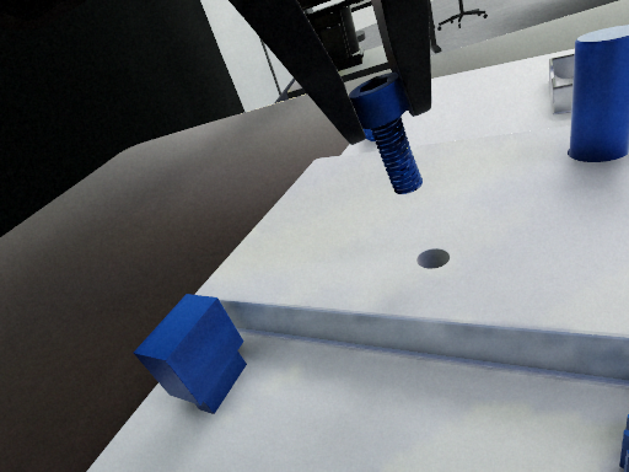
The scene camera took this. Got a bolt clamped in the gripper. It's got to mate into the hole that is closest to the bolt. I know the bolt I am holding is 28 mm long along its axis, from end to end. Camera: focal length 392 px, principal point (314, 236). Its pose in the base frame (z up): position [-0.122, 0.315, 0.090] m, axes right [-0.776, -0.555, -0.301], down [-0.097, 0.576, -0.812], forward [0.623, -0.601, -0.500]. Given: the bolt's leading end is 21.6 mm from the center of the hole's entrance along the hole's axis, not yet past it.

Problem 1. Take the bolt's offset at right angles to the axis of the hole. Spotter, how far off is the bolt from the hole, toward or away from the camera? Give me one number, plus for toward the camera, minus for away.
-3.6 mm
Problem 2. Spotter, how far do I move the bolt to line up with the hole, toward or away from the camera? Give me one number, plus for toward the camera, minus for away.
+3.6 mm
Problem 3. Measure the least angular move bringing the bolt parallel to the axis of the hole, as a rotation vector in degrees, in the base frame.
[5, -5, 0]
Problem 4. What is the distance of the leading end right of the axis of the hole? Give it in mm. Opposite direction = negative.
-2.6
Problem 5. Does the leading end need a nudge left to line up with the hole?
No
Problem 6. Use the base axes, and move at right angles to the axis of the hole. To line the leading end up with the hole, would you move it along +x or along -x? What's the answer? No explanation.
-x
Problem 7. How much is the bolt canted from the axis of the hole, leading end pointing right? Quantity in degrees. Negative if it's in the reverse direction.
7
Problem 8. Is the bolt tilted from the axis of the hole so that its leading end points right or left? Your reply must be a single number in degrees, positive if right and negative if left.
7
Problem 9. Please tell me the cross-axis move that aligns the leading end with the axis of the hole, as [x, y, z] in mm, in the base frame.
[-4.0, 2.0, 0.0]
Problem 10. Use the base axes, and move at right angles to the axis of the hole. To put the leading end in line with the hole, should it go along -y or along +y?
+y
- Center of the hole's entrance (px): (432, 258)
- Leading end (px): (408, 187)
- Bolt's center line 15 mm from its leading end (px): (390, 135)
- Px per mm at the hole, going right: 3.7
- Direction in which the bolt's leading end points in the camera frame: [0.41, 0.77, 0.49]
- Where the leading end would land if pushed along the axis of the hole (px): (422, 252)
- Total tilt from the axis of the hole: 7°
